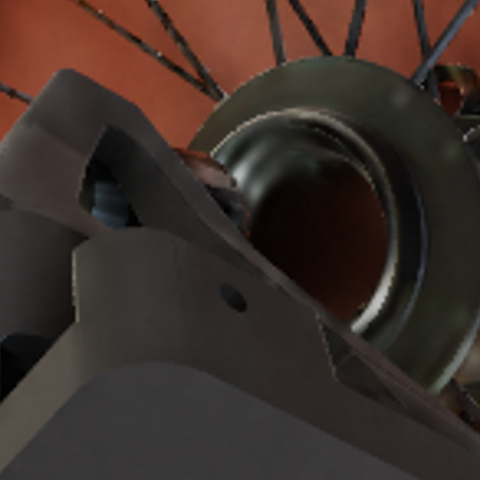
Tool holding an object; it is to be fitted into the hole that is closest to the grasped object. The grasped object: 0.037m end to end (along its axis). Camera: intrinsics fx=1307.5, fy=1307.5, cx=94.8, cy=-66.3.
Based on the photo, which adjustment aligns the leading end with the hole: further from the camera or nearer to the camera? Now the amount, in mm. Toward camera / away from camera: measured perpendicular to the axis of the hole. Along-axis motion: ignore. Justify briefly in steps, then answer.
Leading end at (197, 230), hole at (281, 234)
Gap along the axis ≈ 2.9 mm
Pushed straight in, it lands at (208, 232)
Its miss has a component of 72.2 px further from the camera
Scale that way ≈ 5.39 px/mm
Offset = 72.2 / 5.39 = 13.4 mm
Answer: Nearer, 13.4 mm
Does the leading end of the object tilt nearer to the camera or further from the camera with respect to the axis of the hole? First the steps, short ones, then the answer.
Leading end at (197, 230)
20 mm back along its center line: (105, 213)
If it were straight, that would be at (118, 214)
The difference has a component of 13.5 px further from the camera
At about 5.25 px/mm, that's 13.5 / 5.25 = 2.6 mm
Its back end leans asin(2.6 / 20) = 7° that way, so its leading end points nearer to the camera
Answer: Nearer
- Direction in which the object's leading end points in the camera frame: [0.73, 0.27, 0.63]
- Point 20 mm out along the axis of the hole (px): (205, 218)
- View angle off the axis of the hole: 32°
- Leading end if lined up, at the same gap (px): (271, 232)
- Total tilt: 7°
